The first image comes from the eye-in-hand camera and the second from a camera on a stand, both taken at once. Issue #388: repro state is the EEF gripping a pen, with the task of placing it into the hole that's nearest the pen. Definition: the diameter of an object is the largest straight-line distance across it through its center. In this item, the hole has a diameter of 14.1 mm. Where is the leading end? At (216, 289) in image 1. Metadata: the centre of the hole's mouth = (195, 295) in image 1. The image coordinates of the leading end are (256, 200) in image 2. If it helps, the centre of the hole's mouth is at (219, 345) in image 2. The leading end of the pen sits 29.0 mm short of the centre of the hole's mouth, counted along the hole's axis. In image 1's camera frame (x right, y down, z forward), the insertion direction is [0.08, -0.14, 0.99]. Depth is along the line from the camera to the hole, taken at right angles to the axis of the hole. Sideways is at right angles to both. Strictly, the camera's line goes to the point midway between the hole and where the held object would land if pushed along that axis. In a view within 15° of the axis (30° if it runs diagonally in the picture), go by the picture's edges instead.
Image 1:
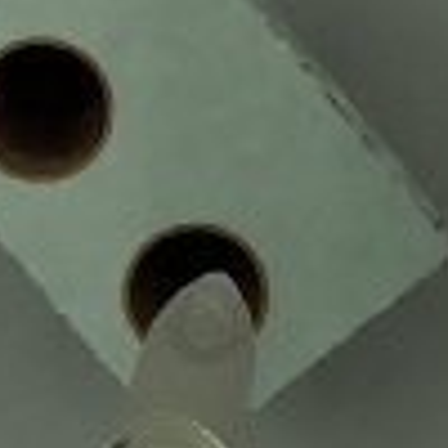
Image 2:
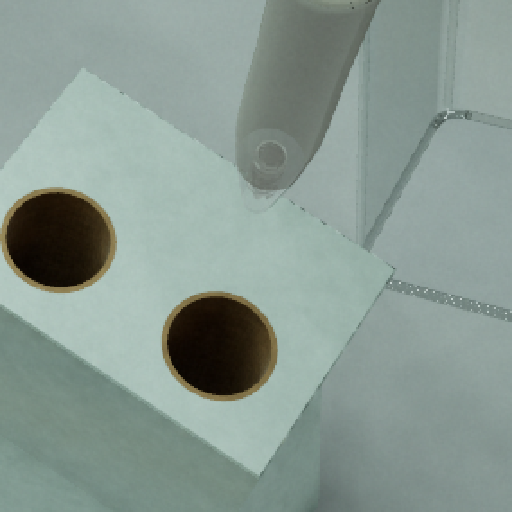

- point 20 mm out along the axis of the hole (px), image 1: (200, 338)
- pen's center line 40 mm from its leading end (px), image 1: (184, 415)
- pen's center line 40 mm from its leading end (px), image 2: (307, 45)
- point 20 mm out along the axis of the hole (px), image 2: (250, 284)
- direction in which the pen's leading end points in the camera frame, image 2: [-0.06, 0.35, 0.93]
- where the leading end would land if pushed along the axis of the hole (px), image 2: (212, 296)
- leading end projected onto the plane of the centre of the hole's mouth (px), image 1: (207, 231)
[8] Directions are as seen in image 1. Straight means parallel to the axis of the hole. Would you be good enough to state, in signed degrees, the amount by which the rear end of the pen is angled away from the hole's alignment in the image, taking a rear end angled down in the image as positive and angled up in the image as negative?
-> +2°
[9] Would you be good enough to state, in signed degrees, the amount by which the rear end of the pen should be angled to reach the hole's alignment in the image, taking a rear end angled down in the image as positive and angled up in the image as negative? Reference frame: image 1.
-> -2°
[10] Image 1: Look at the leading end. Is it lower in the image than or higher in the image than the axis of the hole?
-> higher
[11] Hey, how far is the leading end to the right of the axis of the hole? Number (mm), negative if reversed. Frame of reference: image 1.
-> 1.2
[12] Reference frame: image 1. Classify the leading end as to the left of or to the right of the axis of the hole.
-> right
